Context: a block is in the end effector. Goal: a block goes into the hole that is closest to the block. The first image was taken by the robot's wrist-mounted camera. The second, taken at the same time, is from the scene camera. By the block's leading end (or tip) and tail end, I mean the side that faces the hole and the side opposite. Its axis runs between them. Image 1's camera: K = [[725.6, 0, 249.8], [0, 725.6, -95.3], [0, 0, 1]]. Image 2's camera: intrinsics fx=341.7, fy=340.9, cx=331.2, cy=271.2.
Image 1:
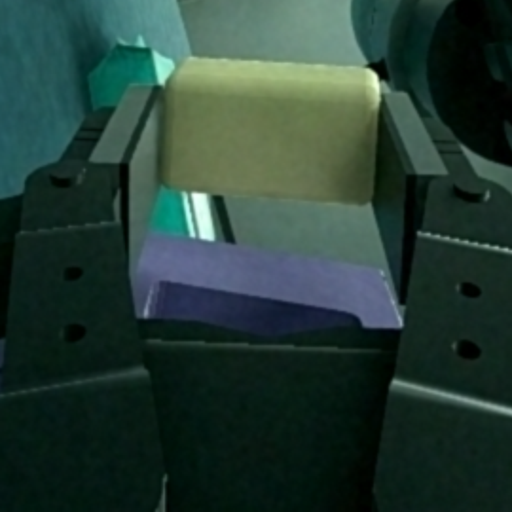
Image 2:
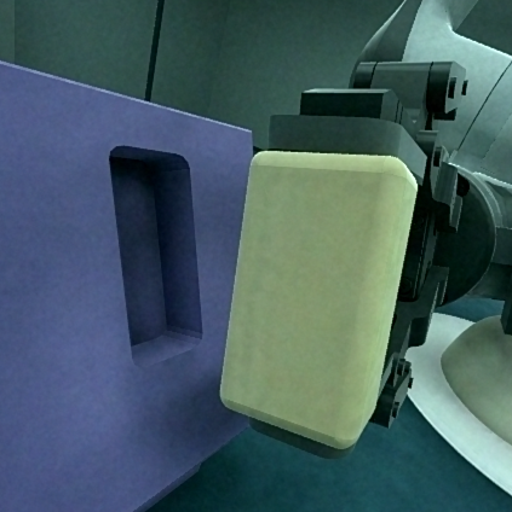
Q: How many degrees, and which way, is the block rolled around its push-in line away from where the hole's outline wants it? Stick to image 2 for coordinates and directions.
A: 7° clockwise.
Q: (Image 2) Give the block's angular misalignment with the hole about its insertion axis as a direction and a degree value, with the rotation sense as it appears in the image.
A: clockwise 7 deg
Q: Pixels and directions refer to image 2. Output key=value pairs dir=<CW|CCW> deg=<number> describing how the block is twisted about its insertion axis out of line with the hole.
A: dir=CW deg=7
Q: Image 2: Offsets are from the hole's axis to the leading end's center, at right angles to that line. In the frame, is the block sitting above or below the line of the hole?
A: Below
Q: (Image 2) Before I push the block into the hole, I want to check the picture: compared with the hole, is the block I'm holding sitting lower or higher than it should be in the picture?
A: lower
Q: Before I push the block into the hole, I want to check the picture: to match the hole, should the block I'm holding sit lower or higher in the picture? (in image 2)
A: higher
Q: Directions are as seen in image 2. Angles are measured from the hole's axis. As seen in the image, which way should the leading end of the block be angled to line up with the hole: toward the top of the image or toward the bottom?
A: bottom
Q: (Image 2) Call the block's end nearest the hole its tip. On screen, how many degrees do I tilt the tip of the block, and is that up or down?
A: 6°, down
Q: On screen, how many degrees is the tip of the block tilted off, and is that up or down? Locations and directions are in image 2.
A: 6°, up
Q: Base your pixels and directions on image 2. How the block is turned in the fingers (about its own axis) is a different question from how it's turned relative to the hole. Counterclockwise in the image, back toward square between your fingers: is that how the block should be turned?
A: Yes
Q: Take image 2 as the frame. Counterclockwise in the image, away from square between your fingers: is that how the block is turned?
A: No
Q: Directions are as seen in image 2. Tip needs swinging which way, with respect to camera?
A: Away from the camera.
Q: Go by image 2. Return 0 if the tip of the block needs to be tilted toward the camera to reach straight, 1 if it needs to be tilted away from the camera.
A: 1
